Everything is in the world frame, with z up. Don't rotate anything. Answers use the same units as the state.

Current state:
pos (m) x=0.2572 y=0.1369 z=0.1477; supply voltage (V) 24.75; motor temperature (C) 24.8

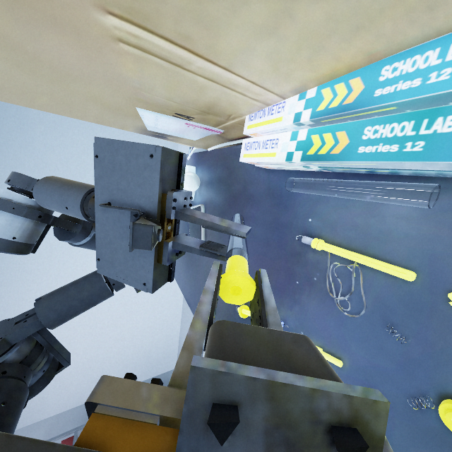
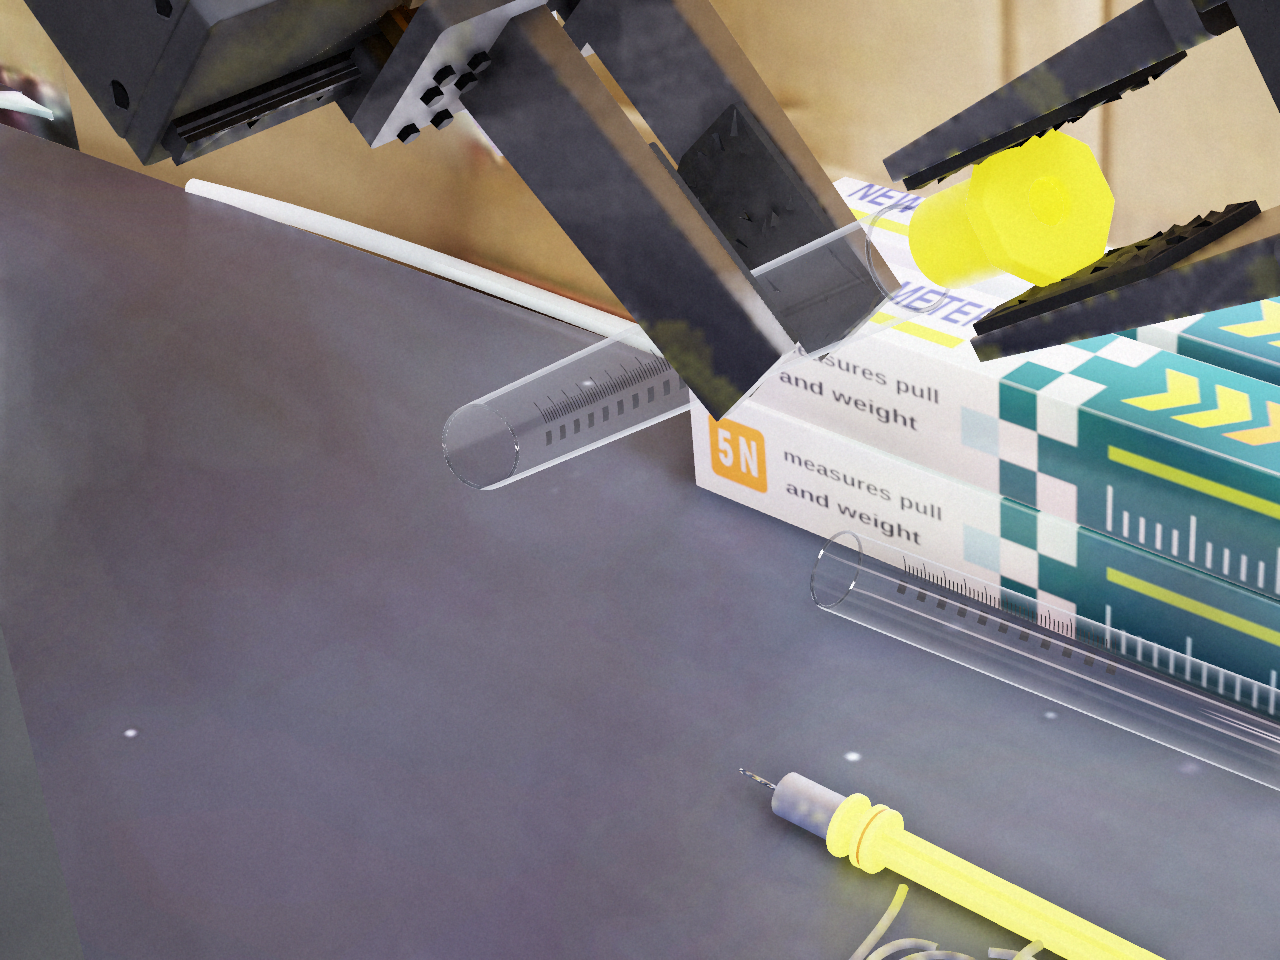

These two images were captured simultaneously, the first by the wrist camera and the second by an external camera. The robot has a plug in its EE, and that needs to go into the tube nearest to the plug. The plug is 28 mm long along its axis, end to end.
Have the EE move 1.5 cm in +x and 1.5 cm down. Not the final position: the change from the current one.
x=0.0150 y=0.0000 z=-0.0150
